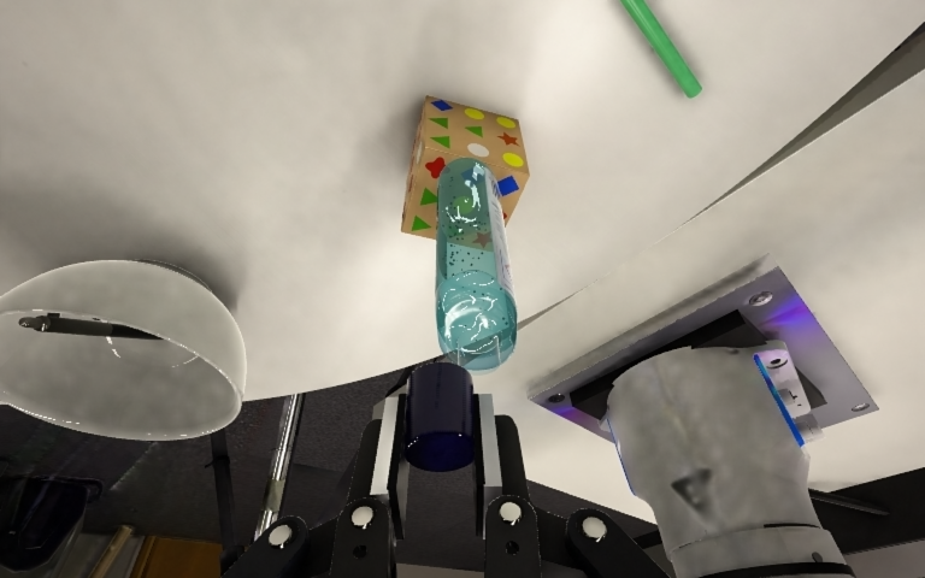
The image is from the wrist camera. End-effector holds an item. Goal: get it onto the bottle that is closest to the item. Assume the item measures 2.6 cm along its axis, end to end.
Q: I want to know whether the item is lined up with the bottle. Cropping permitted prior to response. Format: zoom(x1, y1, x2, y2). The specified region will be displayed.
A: zoom(340, 300, 560, 520)
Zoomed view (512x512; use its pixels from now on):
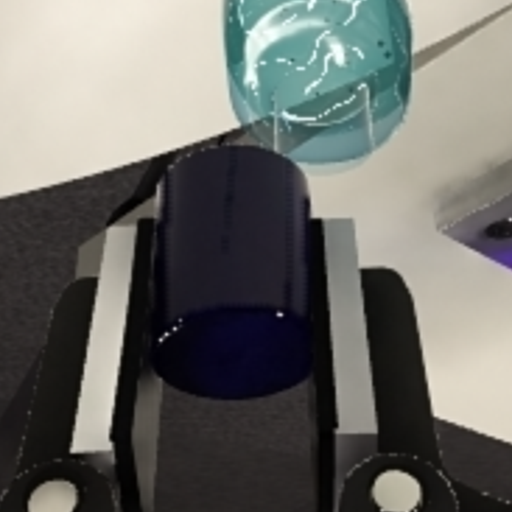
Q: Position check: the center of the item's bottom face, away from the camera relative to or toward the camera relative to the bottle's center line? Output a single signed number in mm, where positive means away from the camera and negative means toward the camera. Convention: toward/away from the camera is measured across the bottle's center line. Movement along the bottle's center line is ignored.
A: -1
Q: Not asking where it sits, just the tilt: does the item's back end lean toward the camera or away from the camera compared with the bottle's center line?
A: toward
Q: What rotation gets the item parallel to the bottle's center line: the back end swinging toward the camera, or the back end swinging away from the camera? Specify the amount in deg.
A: 6.4° away
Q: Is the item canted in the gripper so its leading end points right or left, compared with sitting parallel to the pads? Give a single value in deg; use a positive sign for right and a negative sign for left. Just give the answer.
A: -1.9
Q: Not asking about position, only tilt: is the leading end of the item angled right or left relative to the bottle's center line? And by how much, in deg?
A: 1.3° left
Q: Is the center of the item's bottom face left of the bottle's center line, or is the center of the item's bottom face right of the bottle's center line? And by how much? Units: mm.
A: 14 mm left
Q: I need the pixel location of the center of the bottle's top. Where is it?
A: [318, 96]
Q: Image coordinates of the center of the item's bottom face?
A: [233, 192]
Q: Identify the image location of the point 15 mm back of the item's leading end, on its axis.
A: [235, 281]
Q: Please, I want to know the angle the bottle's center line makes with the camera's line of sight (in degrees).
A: 53.9
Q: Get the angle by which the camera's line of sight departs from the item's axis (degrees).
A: 52.3
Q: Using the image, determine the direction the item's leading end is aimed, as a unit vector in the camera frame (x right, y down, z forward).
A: [-0.06, -0.65, 0.76]
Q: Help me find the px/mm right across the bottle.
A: 6.3
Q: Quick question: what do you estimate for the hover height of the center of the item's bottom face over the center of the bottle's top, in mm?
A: 17
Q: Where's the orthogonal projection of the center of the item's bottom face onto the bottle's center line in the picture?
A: [325, 191]
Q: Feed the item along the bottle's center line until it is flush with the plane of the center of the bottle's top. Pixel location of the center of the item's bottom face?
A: [232, 97]
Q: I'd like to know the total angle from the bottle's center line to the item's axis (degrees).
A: 6.5
